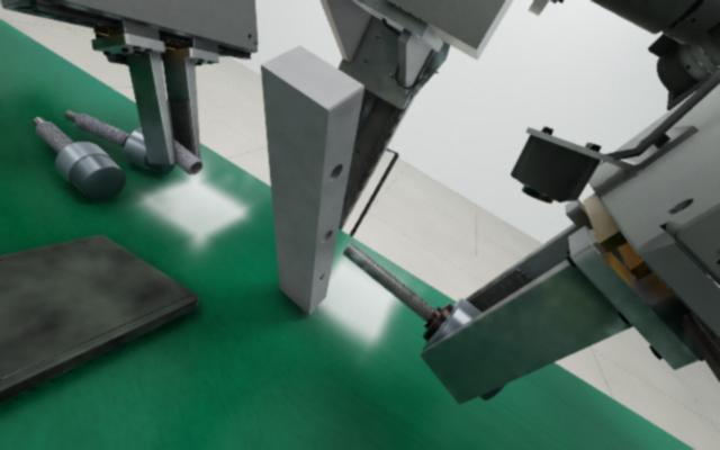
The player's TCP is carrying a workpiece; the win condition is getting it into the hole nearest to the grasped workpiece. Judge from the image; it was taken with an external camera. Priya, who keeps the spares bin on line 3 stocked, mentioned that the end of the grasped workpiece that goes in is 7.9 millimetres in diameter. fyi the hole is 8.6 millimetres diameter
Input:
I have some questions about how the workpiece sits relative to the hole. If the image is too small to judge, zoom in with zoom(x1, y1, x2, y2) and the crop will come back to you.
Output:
zoom(280, 180, 400, 300)
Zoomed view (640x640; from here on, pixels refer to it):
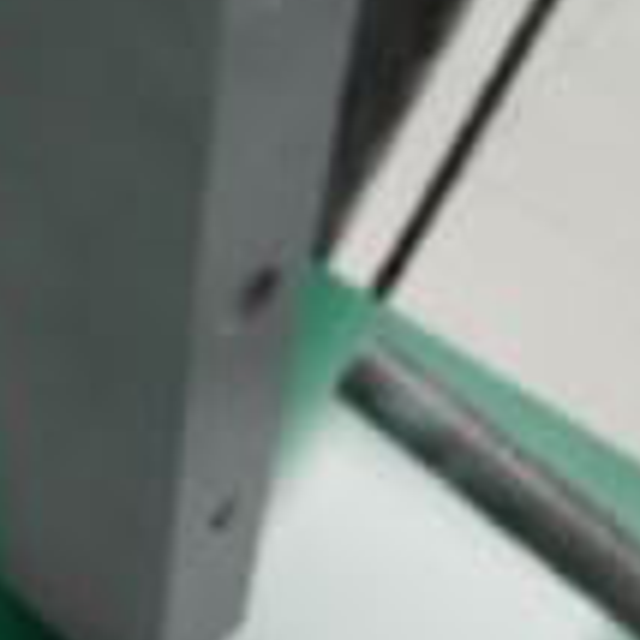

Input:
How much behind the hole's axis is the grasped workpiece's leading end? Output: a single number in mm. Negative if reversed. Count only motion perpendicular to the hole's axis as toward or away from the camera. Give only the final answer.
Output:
-6.8

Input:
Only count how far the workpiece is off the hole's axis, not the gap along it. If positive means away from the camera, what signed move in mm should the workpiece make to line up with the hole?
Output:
+6.8 mm

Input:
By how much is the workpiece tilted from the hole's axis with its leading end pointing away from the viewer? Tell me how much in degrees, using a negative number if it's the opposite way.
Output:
1

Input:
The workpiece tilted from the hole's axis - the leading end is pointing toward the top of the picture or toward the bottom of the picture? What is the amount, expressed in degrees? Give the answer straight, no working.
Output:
1° up

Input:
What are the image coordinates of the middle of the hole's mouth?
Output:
(250,301)

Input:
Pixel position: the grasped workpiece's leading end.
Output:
(361,366)

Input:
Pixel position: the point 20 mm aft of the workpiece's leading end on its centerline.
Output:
(521,495)

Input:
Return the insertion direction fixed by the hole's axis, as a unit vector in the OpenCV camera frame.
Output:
[-0.77, -0.58, 0.25]

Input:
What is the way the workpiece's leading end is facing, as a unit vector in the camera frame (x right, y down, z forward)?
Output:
[-0.76, -0.59, 0.27]

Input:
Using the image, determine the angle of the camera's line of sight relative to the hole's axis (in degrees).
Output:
72

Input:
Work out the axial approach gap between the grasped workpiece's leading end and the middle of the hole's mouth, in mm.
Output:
15.0

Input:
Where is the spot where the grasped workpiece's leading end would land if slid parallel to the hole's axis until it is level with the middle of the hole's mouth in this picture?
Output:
(245,274)

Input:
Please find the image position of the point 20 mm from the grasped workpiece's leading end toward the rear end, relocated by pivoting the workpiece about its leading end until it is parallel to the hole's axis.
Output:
(524,493)

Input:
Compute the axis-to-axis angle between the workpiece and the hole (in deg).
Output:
1
